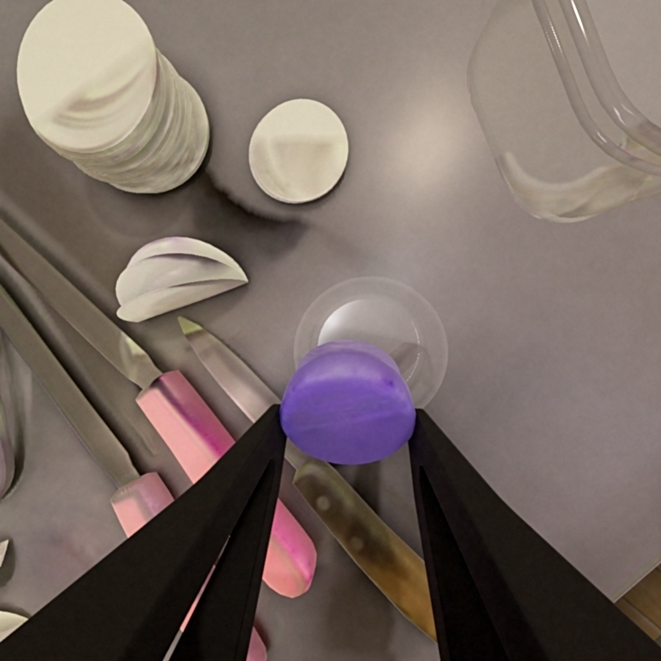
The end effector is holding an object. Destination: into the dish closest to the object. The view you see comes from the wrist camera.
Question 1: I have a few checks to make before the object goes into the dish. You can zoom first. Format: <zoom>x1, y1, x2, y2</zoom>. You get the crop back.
<zoom>110, 200, 470, 560</zoom>
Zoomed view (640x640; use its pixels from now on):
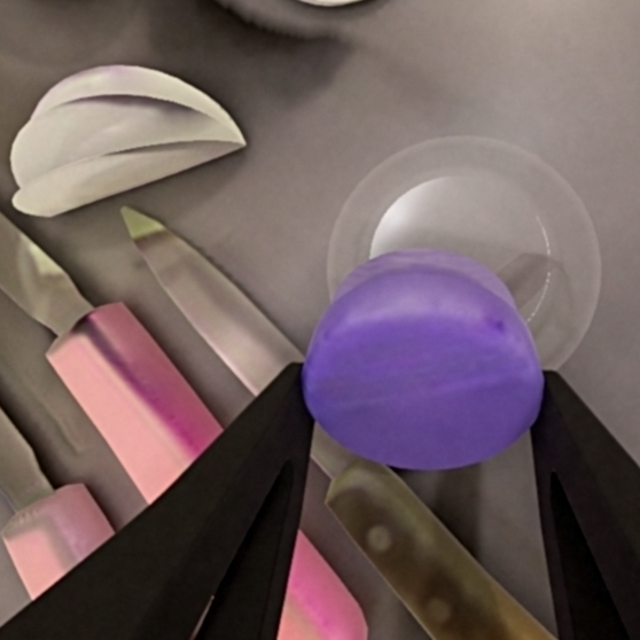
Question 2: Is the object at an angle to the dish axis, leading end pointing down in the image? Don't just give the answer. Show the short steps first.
Leading end at [422, 325]
10 mm back along its center line: [420, 363]
If it were straight, that would be at [420, 340]
The difference has a component of 24.5 px down in the image
At about 5.44 px/mm, that's 24.5 / 5.44 = 4.5 mm
Its tail end leans asin(4.5 / 10) = 27° that way, so its leading end points up in the image
=> No
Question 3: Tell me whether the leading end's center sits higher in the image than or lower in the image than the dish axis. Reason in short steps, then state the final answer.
Leading end at [422, 325], dish at [460, 272]
Gap along the axis ≈ 10.9 mm
Pushed straight in, it lands at [423, 312]
Its miss has a component of 40.4 px down in the image
Scale that way ≈ 4.44 px/mm
Offset = 40.4 / 4.44 = 9.1 mm
=> Lower
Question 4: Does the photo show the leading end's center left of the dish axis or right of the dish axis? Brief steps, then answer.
Leading end at [422, 325], dish at [460, 272]
Gap along the axis ≈ 10.9 mm
Pushed straight in, it lands at [423, 312]
Its miss has a component of 37.0 px left
Scale that way ≈ 4.51 px/mm
Offset = 37.0 / 4.51 = 8.2 mm
=> Left
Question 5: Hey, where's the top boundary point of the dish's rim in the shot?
[461, 143]
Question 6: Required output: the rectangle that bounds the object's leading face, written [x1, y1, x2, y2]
[329, 248, 517, 388]
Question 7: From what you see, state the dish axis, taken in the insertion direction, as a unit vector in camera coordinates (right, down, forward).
[0.09, -0.06, 0.99]
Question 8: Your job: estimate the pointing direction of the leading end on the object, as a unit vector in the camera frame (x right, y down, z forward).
[0.08, -0.51, 0.86]
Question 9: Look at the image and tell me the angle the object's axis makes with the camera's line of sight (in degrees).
42 degrees
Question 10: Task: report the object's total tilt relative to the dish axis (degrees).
27 degrees
